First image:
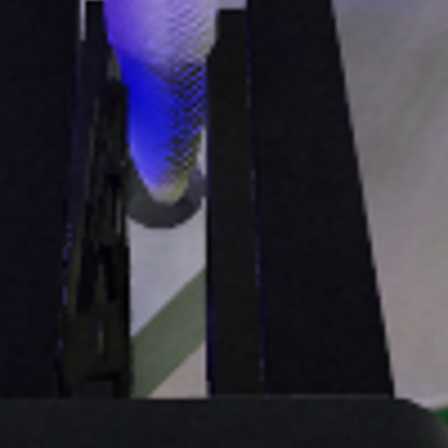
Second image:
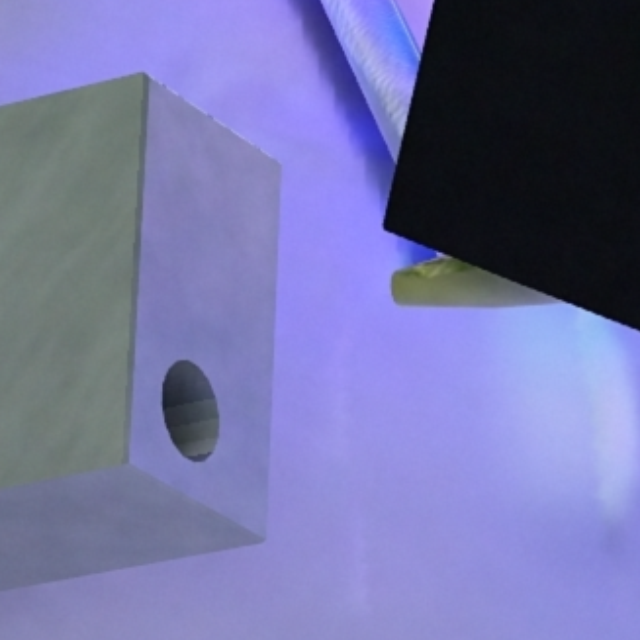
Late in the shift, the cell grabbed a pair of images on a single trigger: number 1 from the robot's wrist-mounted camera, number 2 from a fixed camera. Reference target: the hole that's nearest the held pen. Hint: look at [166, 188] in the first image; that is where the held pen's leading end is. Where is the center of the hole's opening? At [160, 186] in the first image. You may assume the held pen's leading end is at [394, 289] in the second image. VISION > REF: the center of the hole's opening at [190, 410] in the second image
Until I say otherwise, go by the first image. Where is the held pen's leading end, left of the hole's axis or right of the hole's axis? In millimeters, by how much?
right, 0.6 mm
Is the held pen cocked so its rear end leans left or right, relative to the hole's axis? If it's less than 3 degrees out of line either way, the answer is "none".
none
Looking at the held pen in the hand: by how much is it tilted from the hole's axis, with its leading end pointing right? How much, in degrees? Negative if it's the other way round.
+1.0
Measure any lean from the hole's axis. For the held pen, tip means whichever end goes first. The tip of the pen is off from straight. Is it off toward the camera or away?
toward
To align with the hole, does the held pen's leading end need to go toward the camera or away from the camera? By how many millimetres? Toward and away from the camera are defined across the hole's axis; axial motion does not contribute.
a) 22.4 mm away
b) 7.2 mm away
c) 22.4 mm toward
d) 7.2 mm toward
b
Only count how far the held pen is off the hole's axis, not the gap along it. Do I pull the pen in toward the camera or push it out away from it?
Push it out away from the camera, 7.2 mm.
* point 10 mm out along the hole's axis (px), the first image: [161, 157]
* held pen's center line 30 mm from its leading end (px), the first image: [163, 53]
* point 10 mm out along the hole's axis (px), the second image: [287, 391]
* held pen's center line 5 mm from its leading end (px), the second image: [446, 282]
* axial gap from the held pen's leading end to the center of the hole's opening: 24.0 mm
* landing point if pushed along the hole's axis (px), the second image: [159, 338]
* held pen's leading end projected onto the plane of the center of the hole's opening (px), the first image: [164, 255]
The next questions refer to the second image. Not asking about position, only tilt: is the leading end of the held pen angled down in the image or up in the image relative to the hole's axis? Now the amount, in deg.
up, 3.3 degrees
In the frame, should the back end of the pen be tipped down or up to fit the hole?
up
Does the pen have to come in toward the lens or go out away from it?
out
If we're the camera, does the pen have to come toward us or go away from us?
away from us
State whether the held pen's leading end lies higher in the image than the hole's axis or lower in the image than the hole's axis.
higher
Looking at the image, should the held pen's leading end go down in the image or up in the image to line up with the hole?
down
